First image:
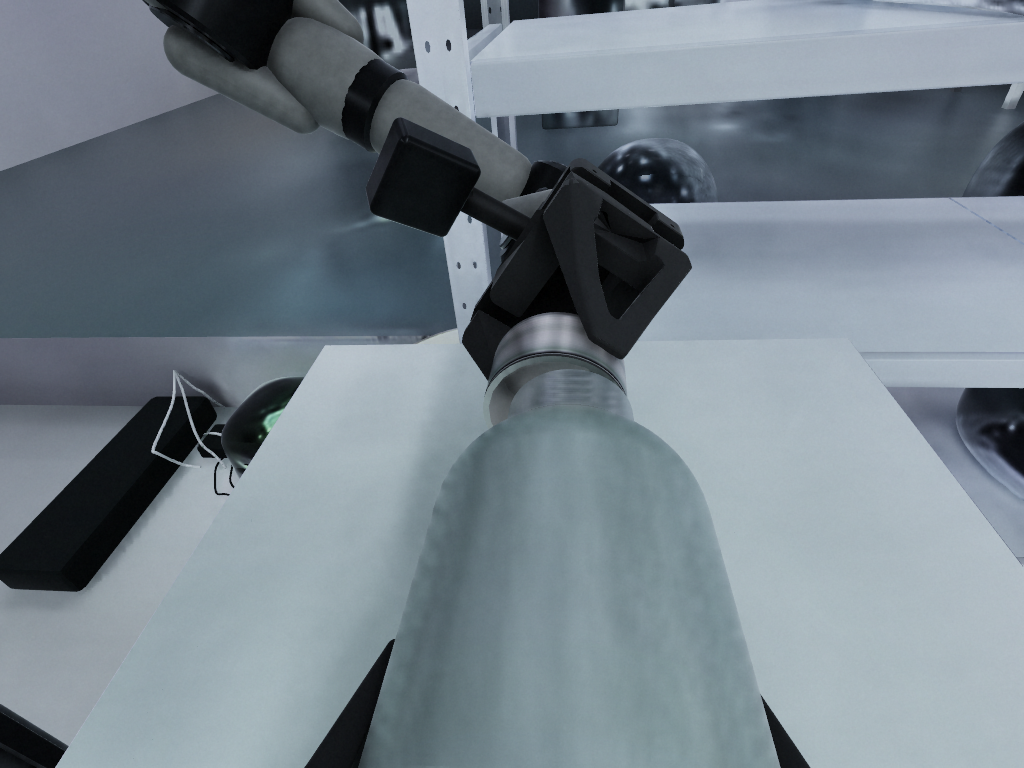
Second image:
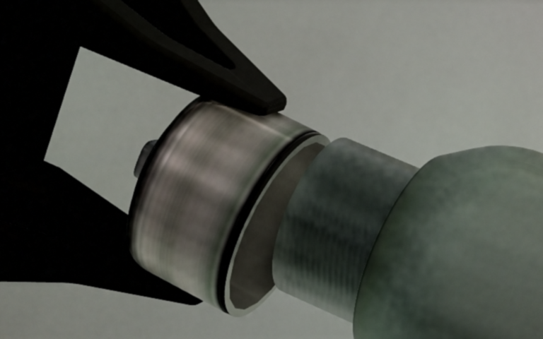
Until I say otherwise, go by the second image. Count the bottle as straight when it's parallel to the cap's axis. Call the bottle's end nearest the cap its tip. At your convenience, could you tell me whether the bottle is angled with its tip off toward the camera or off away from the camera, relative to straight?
Away

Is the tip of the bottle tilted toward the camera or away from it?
away

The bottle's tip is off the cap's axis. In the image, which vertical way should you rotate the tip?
Up

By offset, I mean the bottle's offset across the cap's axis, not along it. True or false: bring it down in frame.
True

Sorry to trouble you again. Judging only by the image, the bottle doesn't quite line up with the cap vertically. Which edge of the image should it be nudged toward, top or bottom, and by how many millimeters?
Bottom, 6.6 mm

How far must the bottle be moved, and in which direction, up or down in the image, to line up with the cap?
6.6 mm down
